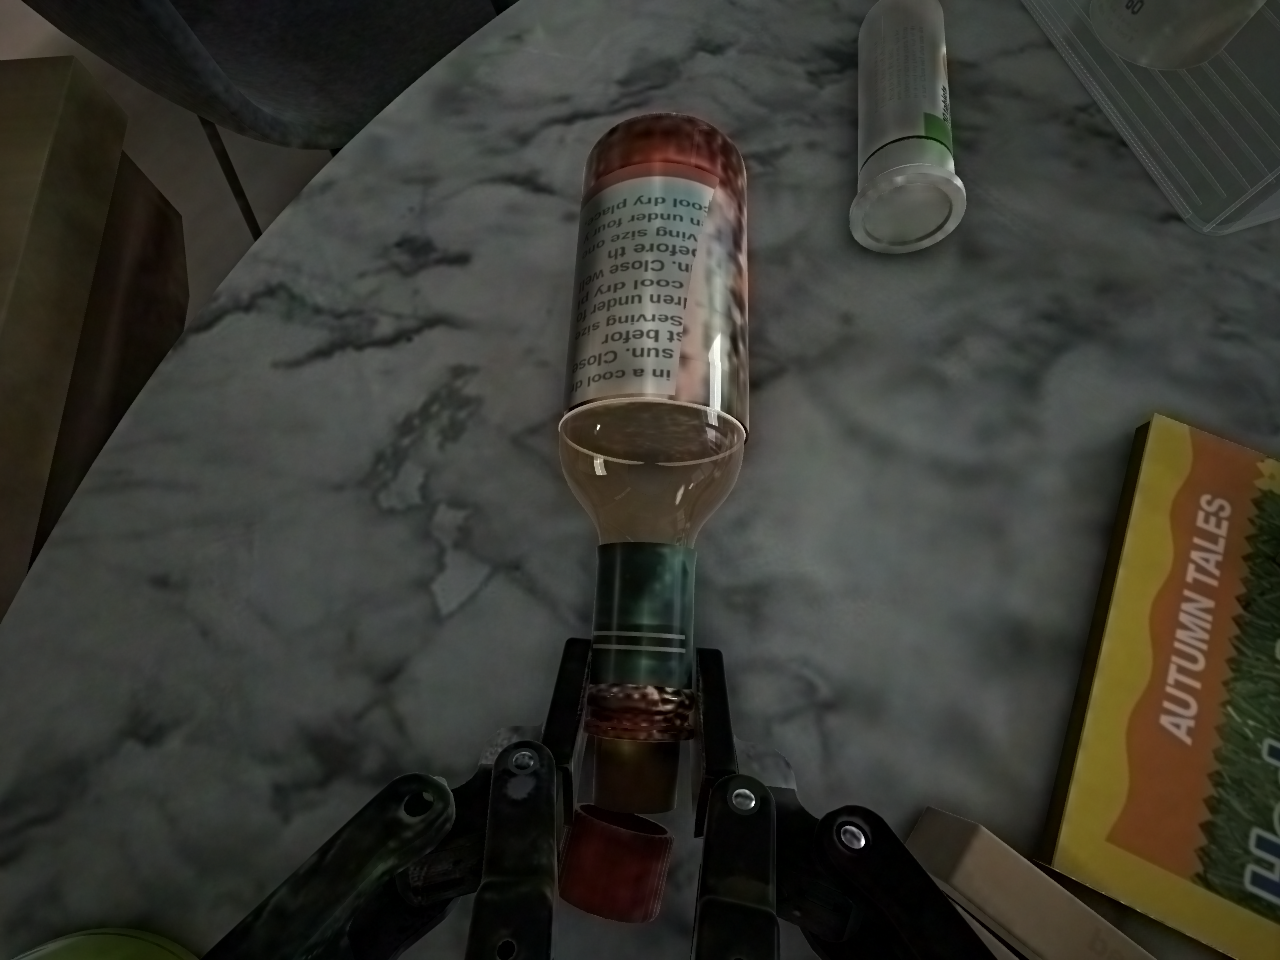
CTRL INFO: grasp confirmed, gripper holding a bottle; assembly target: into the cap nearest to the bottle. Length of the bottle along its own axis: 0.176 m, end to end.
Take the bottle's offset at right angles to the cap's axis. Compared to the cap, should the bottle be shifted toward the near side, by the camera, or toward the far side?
Toward the near side, 5 mm.

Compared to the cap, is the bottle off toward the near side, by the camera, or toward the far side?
Toward the far side, 5 mm.

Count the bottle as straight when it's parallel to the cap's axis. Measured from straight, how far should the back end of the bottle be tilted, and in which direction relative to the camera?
3°, away from the camera

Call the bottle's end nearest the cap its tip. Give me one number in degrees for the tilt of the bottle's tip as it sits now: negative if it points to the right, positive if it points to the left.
-12°

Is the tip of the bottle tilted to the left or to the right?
The tip is tilted to the right.

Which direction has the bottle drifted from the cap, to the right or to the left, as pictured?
It has drifted to the right.

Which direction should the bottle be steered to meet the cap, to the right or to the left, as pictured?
It should be steered to the left.

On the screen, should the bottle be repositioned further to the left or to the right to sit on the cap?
It should be repositioned further to the left.
